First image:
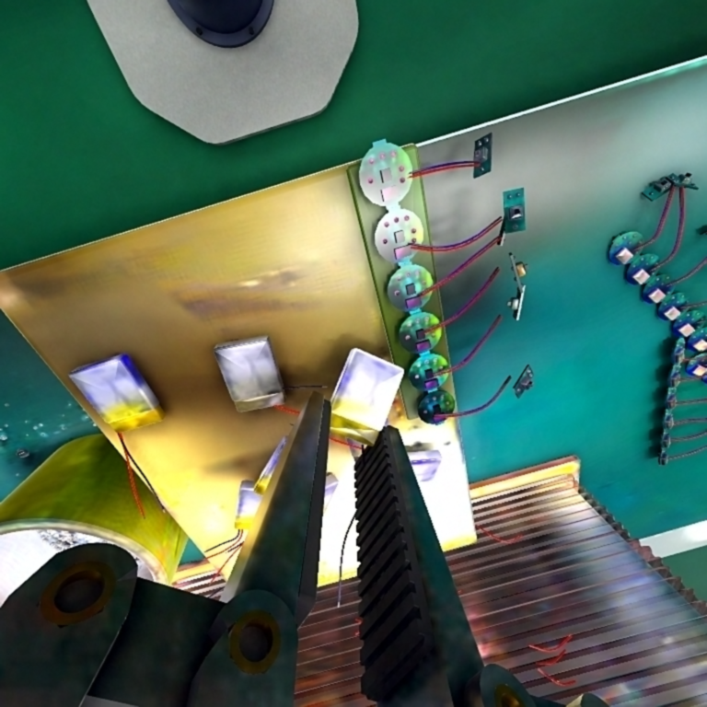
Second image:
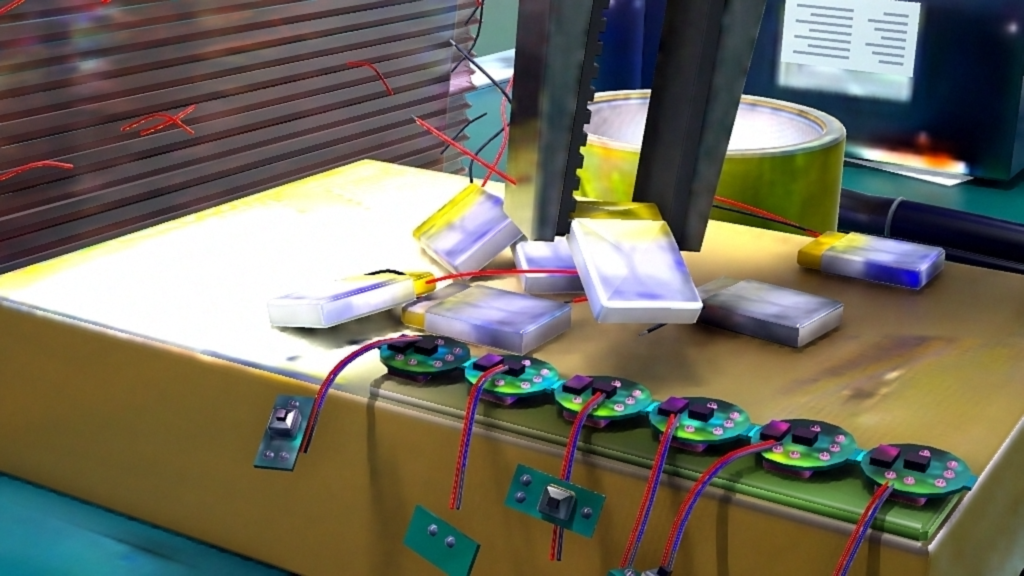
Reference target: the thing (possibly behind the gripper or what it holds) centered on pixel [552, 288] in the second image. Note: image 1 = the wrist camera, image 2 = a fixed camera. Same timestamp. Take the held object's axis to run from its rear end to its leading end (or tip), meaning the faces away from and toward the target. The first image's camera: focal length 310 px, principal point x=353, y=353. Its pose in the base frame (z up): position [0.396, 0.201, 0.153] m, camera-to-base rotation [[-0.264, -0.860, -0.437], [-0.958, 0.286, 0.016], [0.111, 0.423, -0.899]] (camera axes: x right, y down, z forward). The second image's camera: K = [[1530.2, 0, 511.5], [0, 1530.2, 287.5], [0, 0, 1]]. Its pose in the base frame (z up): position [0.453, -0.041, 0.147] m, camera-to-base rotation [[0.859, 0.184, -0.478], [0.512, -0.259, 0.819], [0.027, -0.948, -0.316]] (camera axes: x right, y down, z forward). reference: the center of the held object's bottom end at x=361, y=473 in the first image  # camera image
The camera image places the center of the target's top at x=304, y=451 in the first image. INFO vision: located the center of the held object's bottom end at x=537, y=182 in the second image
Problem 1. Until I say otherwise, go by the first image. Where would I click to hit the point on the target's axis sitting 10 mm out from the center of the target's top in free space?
x=303, y=468
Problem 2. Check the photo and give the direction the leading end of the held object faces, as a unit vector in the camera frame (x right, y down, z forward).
[-0.22, 0.03, 0.98]
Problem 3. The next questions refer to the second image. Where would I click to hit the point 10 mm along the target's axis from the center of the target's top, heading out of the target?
x=554, y=244
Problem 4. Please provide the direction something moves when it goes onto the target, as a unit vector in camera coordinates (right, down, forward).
[-0.03, 0.95, 0.32]
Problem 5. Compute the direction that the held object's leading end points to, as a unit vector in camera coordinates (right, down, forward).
[-0.24, 0.71, 0.66]
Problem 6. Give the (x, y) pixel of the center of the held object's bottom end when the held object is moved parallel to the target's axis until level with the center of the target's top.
x=532, y=329
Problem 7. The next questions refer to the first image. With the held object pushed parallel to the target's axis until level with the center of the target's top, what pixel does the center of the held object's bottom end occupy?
x=352, y=420
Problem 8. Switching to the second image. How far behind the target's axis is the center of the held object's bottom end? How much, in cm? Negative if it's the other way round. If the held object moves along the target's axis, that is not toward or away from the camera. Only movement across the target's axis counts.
-2.69
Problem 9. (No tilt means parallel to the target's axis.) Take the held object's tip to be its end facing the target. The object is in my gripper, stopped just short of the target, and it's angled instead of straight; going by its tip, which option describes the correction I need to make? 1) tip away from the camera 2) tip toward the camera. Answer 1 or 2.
2
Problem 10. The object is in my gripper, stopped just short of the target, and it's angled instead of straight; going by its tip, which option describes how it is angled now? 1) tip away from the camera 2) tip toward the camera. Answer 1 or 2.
1
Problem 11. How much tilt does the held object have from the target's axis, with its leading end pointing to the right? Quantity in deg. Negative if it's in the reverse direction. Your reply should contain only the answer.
-13.2
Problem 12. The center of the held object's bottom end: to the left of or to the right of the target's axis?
left
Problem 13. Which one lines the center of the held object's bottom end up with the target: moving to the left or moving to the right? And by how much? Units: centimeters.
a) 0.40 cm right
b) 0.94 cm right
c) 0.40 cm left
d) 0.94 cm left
a
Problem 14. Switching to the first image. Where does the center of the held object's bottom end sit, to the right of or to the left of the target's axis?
right
